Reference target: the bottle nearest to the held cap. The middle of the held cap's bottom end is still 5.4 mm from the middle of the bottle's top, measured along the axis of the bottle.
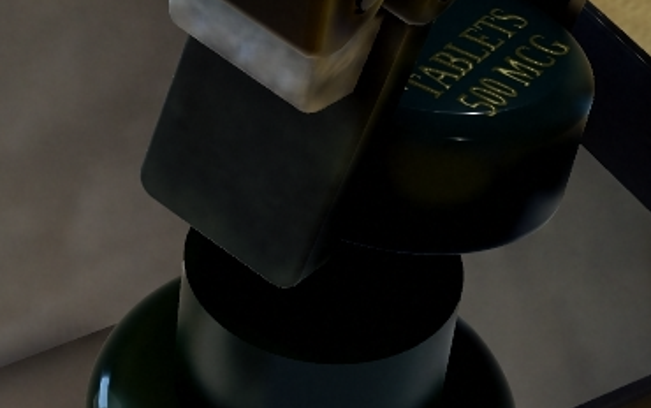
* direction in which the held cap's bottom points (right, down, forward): [-0.12, 0.81, 0.58]
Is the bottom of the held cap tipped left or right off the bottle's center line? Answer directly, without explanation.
left
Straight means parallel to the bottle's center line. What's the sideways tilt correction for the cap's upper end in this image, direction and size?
Left, 4°
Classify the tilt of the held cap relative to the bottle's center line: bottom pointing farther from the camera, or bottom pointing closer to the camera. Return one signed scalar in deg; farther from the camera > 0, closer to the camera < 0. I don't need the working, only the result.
-11
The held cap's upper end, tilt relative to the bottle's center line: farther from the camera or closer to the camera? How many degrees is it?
11° farther
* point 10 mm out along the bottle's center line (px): (333,195)
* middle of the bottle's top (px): (323,262)
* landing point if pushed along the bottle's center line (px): (381,193)
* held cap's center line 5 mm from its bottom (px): (396,119)
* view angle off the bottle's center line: 46°
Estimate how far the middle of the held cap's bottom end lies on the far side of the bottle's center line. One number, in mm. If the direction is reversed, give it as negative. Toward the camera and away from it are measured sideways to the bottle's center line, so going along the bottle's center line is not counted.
12.4
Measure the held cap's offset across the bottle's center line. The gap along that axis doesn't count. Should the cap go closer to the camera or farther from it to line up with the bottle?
Closer
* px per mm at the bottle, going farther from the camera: 6.3
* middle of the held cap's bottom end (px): (387,158)
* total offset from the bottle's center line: 13.5 mm
